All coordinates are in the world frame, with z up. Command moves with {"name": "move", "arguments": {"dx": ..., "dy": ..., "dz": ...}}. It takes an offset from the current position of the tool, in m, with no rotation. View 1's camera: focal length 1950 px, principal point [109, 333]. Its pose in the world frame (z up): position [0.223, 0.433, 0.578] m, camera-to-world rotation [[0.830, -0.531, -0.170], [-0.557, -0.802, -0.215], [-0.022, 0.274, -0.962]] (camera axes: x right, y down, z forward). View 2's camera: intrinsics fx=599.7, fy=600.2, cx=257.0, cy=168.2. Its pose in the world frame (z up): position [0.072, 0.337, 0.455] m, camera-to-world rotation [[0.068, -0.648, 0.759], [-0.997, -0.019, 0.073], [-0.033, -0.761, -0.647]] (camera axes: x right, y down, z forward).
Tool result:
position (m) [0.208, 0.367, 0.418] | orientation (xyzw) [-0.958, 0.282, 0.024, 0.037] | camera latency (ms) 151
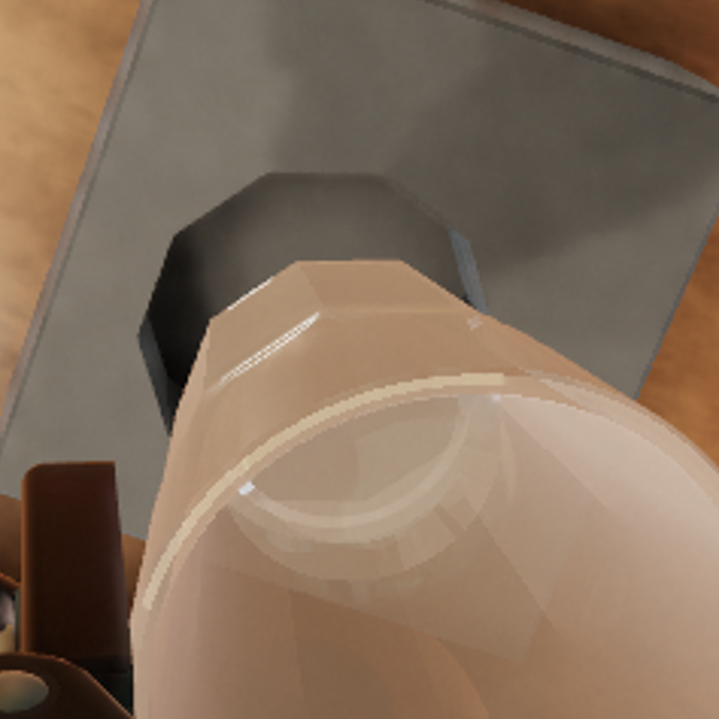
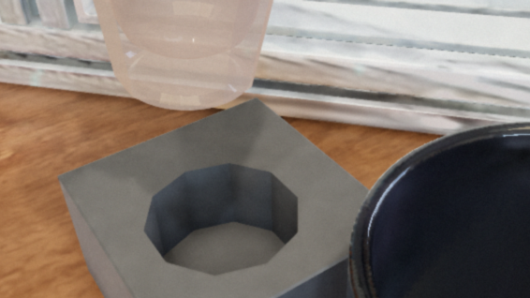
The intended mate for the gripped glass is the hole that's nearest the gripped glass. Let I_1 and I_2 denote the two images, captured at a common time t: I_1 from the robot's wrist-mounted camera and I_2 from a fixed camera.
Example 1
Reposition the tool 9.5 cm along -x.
{"name": "move", "arguments": {"dx": -0.095, "dy": 0.000, "dz": 0.000}}
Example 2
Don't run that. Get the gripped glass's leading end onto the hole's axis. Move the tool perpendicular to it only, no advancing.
{"name": "move", "arguments": {"dx": -0.002, "dy": -0.006, "dz": 0.000}}
